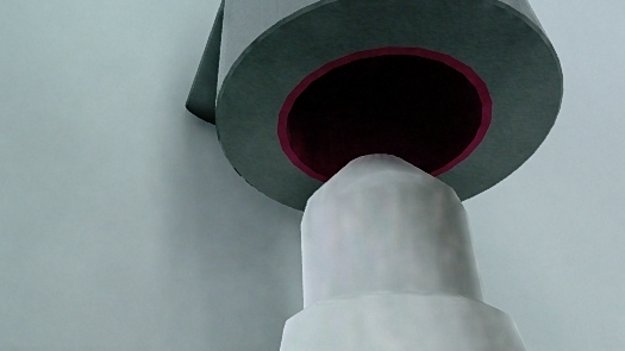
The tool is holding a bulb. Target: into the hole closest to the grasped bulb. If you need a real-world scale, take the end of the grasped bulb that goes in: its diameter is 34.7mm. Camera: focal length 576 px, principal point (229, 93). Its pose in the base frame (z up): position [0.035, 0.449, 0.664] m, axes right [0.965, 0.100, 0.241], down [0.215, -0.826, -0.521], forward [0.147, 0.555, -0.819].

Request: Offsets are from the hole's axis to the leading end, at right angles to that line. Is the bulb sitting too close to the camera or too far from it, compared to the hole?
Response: Too close
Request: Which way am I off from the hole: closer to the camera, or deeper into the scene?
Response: Closer to the camera.
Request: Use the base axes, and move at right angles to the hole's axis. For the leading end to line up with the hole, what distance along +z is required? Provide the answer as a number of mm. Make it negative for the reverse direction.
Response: -1.2
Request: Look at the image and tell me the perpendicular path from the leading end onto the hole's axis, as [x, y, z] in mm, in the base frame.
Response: [3.5, -0.3, -1.2]
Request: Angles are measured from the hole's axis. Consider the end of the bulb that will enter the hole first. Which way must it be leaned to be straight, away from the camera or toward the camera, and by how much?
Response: Away from the camera, 11.1°
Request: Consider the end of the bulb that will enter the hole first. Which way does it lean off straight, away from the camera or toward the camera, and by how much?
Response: Toward the camera, 11.1°
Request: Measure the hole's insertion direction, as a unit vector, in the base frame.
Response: [0.00, 0.98, -0.21]
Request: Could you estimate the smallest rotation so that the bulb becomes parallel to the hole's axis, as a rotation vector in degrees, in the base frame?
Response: [-11, -1, -3]
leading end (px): (375, 167)
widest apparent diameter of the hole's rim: 198 px
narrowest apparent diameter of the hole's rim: 129 px
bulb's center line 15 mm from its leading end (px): (385, 253)
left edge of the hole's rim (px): (288, 142)
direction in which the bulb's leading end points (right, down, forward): [0.04, -0.82, 0.57]
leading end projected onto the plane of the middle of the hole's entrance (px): (367, 119)
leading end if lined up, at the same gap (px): (391, 175)
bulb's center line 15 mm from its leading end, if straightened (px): (388, 245)
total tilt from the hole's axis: 11.4°
